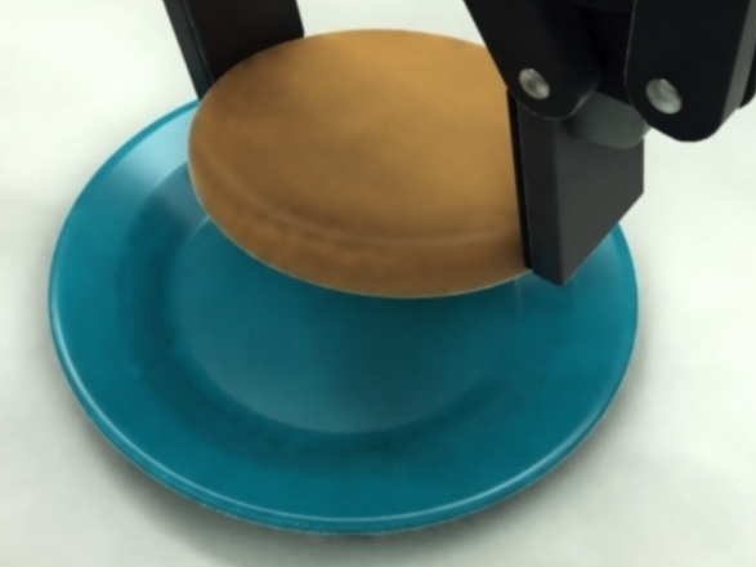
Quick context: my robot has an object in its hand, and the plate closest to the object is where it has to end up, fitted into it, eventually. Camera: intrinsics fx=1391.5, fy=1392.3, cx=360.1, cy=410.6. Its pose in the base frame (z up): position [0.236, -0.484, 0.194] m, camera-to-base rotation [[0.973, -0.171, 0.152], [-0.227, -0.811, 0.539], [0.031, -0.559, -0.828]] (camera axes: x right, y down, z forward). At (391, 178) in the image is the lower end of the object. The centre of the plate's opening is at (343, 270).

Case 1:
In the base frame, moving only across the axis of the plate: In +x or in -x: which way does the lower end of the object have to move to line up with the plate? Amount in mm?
-x, 8.6 mm
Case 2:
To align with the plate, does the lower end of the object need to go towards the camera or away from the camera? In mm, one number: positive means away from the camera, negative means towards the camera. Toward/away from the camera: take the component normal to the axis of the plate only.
-5.9
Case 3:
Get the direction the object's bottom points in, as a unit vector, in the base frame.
[-0.06, -0.19, -0.98]
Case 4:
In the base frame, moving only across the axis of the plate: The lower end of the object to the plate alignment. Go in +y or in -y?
-y
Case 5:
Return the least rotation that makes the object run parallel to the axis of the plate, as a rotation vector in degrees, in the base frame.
[11, -4, 0]
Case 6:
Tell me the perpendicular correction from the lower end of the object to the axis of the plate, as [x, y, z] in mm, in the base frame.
[-8.6, -3.8, 0.0]
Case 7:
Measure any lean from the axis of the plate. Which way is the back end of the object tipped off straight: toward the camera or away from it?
The back end is tipped away from the camera.
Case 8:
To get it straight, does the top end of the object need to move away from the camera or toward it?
Toward
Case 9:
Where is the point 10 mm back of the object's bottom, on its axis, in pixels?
(396, 125)
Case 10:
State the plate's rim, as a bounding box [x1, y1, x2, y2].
[76, 86, 608, 498]
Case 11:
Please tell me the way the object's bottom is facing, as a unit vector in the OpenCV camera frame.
[-0.05, 0.71, 0.70]
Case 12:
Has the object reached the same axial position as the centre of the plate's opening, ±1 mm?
No
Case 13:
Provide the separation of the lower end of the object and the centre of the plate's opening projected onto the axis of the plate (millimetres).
16.9 mm
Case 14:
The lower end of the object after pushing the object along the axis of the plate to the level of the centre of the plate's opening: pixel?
(387, 246)
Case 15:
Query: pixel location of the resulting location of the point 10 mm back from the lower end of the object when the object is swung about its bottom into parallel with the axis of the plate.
(395, 133)
